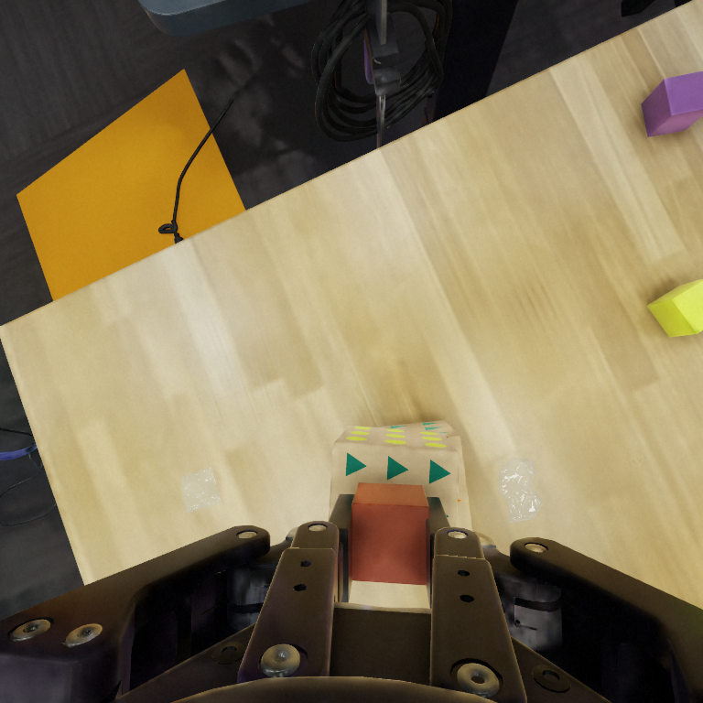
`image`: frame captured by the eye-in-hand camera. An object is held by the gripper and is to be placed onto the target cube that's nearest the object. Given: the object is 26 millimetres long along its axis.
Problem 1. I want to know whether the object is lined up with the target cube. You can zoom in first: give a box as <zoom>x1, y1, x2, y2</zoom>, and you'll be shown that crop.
<zoom>250, 350, 530, 630</zoom>
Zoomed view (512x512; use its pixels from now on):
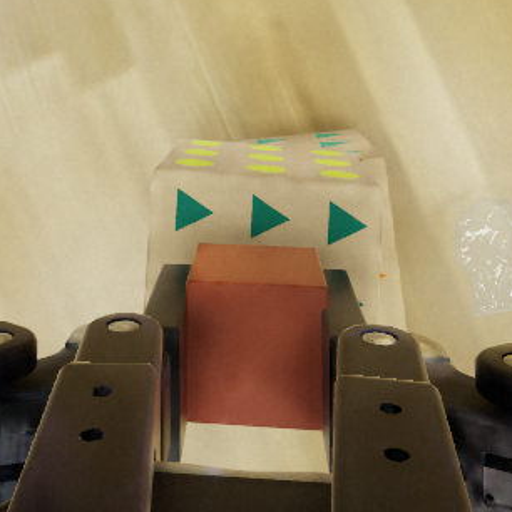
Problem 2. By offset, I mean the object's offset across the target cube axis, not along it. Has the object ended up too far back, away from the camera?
No
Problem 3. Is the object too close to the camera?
Yes.
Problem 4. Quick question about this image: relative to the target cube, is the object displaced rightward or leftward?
It's displaced leftward.
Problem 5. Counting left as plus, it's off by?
1 mm
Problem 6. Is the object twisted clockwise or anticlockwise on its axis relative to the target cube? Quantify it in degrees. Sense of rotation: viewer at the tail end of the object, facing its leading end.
3° anticlockwise
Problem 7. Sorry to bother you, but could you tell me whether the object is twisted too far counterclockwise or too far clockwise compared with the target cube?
Counterclockwise
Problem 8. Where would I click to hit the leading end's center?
(255, 304)
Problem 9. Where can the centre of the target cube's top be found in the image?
(259, 295)
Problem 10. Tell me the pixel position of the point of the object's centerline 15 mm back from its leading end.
(255, 331)
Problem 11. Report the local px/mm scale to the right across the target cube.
4.4
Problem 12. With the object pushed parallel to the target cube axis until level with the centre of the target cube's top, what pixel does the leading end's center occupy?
(256, 284)
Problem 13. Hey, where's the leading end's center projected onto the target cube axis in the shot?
(259, 315)
